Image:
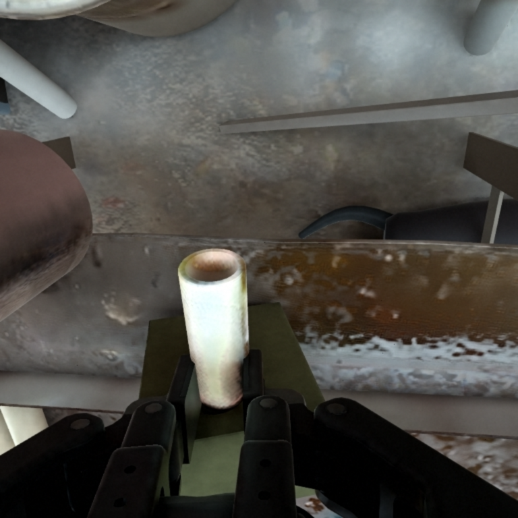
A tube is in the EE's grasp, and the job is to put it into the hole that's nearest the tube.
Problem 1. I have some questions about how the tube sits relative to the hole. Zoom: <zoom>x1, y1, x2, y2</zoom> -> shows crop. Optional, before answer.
<zoom>70, 200, 350, 480</zoom>
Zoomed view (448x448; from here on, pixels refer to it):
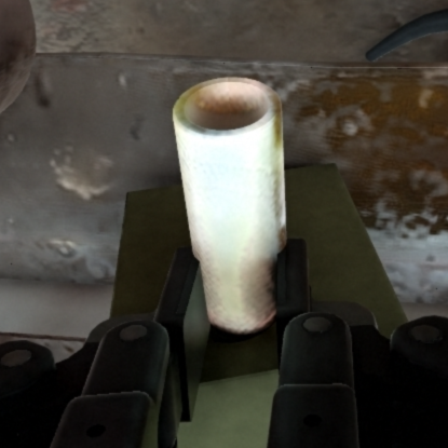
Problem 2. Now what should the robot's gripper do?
Swing the tube's rear end 11.3 deg away from the camera, pivoting on its leading end. Move the tube 3 mm left. Then push it straight in.
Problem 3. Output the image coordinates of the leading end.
(244, 298)
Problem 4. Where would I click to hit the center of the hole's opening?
(234, 308)
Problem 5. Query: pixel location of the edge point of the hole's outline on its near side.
(238, 342)
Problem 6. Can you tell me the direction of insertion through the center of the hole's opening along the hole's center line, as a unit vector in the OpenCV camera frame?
[0.06, 0.92, 0.39]
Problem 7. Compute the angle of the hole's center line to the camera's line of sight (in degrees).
50.1 deg
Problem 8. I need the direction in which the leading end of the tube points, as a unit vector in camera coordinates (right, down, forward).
[0.01, 0.83, 0.55]
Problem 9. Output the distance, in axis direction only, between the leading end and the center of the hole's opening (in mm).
3 mm
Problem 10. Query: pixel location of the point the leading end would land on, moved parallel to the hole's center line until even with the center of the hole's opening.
(245, 307)
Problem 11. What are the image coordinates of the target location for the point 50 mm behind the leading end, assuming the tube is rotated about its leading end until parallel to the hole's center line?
(223, 119)
